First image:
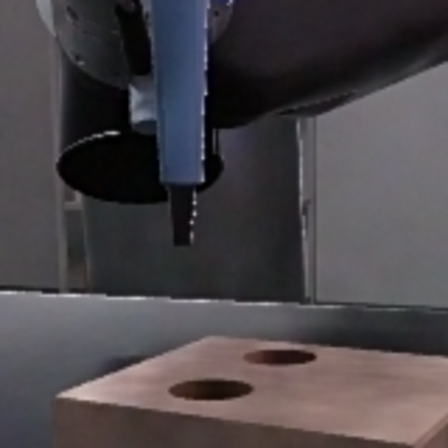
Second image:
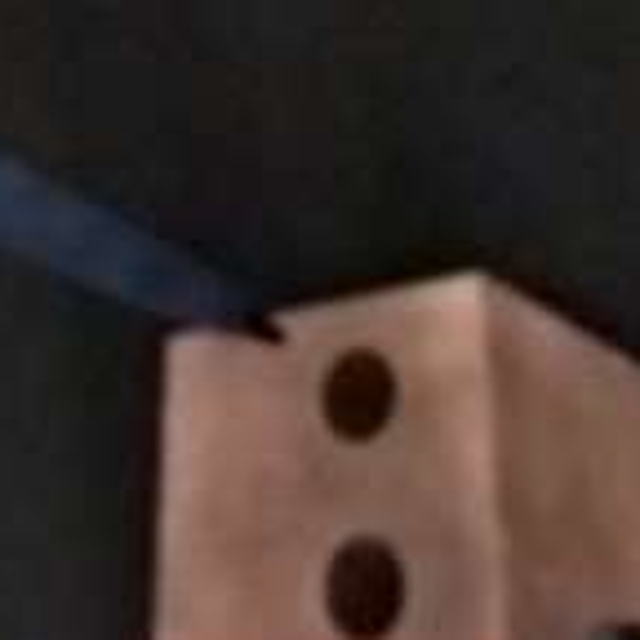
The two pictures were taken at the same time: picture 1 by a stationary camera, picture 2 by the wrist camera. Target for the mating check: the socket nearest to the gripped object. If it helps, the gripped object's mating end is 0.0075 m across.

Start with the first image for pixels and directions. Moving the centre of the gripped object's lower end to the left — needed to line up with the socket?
No

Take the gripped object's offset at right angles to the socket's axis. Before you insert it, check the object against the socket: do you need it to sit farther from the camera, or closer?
Closer

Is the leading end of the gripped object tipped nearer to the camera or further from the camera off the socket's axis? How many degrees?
Nearer, 1.1°

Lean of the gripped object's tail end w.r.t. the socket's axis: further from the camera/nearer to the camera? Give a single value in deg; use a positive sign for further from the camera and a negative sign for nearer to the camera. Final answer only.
1.1
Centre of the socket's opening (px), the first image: (210, 389)
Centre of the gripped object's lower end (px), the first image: (182, 245)
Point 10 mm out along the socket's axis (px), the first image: (209, 320)
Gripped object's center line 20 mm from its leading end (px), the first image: (180, 101)
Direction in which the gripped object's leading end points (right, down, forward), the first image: [0.01, 0.99, 0.15]
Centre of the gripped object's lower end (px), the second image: (279, 337)
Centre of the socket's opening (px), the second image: (358, 394)
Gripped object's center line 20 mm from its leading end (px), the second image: (166, 282)
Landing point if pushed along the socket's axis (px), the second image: (386, 392)
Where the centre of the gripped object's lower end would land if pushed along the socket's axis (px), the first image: (185, 385)

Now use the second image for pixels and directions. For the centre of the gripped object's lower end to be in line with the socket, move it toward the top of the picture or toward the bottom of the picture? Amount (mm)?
Down, 2 mm

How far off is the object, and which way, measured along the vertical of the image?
2 mm toward the top
